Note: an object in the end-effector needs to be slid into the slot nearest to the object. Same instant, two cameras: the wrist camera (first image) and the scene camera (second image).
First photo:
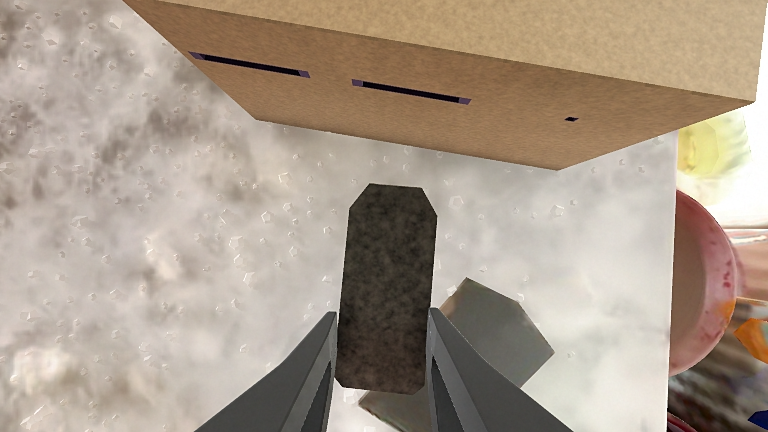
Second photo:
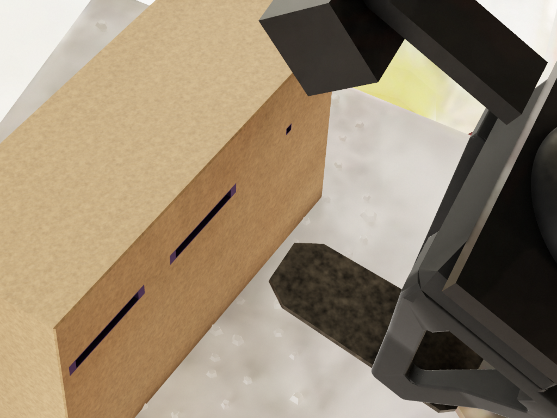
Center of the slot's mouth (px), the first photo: (410, 92)
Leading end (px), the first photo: (395, 185)
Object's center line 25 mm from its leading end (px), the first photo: (388, 264)
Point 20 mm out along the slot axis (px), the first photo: (400, 154)
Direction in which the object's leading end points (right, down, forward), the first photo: [0.08, -0.98, -0.19]
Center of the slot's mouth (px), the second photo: (203, 223)
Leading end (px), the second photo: (281, 261)
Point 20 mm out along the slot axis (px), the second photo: (255, 251)
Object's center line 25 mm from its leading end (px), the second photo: (348, 303)
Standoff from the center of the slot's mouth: 29.9 mm
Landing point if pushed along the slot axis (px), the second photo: (203, 219)
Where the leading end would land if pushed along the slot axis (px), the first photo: (411, 90)
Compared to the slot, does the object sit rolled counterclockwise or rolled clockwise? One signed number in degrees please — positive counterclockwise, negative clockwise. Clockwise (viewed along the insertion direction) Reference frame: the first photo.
2
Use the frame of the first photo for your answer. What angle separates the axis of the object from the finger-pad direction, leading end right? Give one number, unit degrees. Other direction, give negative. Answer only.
3
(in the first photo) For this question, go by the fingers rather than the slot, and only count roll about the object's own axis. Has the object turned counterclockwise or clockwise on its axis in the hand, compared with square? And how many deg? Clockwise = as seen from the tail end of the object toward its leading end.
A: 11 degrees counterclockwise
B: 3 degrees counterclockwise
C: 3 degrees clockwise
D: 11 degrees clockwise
B
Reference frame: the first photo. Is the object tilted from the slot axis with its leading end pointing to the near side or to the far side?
Near side
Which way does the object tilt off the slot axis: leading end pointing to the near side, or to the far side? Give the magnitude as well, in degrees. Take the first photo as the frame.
14 degrees to the near side
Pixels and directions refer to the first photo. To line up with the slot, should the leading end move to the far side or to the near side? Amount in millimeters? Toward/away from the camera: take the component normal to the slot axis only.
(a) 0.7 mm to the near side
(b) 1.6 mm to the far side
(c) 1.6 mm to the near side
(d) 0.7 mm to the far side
b
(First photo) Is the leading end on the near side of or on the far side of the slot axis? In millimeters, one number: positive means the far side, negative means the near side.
-1.6
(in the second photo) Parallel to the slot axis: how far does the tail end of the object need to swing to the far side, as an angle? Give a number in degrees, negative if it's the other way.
-14
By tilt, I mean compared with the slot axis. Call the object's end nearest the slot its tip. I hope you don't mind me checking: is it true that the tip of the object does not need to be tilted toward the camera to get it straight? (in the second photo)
Yes
